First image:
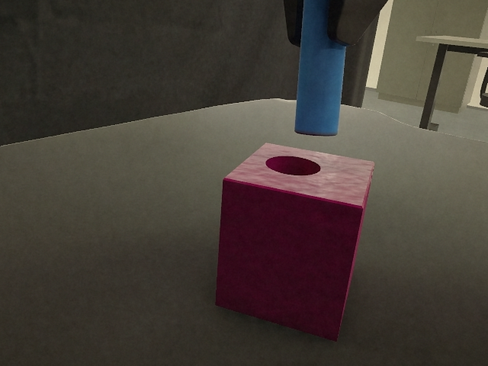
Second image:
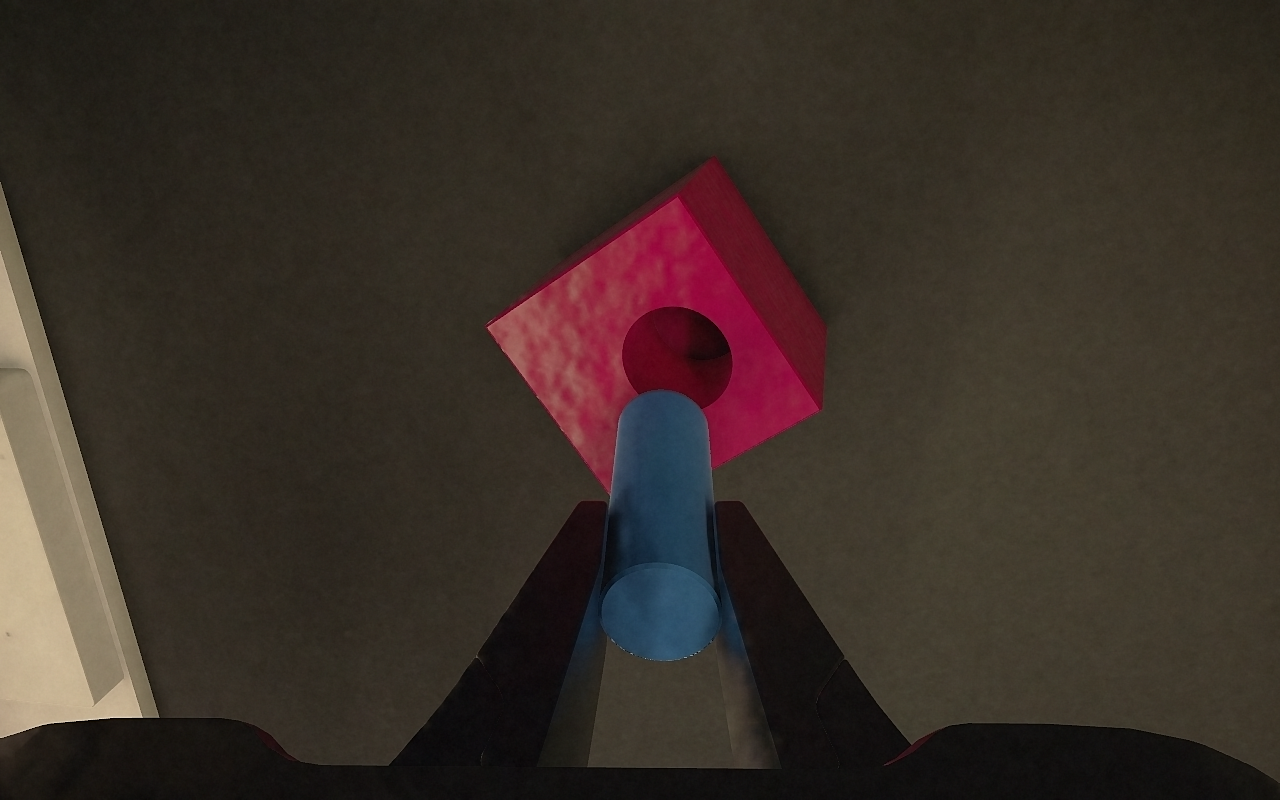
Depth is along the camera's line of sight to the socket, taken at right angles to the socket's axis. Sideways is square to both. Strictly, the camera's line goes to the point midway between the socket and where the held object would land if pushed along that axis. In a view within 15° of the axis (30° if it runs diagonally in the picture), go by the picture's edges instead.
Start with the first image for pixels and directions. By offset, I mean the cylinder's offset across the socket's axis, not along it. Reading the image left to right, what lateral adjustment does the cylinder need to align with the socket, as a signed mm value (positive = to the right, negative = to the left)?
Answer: -7 mm
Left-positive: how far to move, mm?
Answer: 7 mm
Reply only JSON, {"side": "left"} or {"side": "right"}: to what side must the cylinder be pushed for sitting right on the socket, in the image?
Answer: {"side": "left"}
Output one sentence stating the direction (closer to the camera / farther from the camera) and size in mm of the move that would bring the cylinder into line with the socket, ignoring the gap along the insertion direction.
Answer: Move it 6 mm closer to the camera.
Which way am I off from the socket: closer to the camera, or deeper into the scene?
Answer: Deeper into the scene.
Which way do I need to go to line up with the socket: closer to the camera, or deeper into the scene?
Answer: Closer to the camera.
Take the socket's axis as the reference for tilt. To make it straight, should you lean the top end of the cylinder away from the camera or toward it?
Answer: toward
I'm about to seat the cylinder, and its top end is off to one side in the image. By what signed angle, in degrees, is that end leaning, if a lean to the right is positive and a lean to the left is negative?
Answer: -3°
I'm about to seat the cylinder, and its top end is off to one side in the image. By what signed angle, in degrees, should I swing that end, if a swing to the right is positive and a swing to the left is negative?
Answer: 3°
